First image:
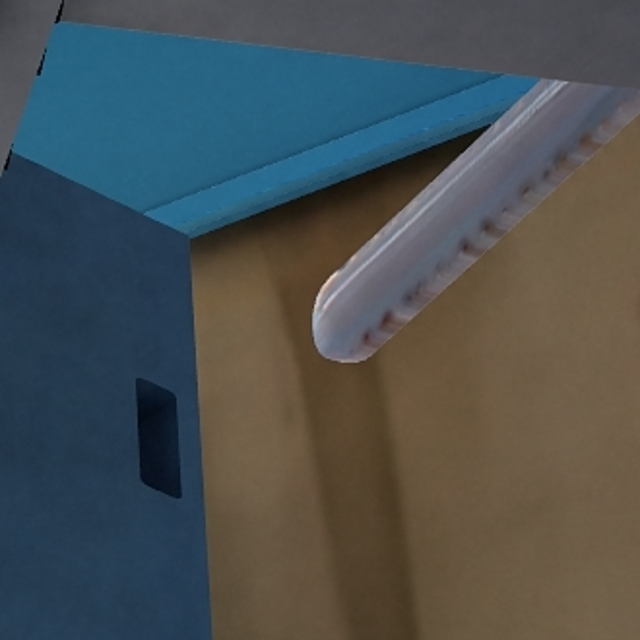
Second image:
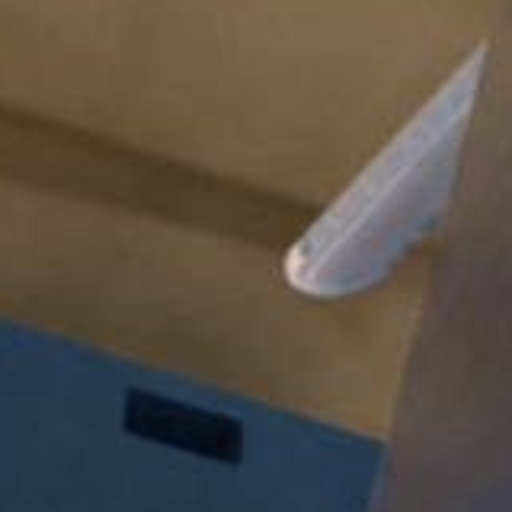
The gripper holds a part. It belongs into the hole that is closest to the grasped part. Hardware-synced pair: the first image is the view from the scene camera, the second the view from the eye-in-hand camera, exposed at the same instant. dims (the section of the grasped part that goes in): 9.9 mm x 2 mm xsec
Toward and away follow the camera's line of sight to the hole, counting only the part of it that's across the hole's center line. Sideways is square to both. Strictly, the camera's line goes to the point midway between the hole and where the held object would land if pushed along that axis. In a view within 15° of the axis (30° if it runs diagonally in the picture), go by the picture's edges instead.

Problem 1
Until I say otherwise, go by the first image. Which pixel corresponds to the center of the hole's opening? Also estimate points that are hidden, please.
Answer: [158, 437]
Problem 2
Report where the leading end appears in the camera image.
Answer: [319, 340]
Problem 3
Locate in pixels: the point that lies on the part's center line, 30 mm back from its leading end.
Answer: [508, 167]
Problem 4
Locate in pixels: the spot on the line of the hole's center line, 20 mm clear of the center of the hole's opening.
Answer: [289, 344]
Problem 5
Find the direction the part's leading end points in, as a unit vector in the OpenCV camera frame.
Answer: [-0.54, 0.52, 0.66]
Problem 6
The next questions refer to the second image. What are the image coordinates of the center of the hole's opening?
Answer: [184, 426]
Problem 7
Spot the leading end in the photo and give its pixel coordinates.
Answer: [311, 287]
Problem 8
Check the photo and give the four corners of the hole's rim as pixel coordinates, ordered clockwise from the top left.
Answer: [127, 385], [243, 422], [241, 467], [122, 431]
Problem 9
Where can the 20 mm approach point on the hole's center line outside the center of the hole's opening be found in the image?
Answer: [290, 314]
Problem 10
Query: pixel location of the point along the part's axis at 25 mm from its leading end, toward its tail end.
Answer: [448, 145]
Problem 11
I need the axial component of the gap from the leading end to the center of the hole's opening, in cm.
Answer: 2.29 cm
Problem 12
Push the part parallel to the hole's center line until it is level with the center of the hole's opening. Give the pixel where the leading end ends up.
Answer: [190, 416]
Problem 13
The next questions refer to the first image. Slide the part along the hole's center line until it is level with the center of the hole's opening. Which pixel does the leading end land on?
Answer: [169, 447]
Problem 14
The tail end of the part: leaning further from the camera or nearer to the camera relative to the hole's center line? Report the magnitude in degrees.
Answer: Nearer, 2 deg
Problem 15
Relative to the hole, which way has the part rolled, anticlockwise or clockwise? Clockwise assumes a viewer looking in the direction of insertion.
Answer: Anticlockwise
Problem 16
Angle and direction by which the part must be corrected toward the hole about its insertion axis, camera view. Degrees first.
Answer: 8° clockwise
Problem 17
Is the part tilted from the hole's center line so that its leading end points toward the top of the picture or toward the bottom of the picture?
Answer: Down
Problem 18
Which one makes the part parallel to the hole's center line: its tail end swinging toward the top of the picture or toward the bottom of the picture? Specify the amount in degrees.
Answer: Down, 6 deg
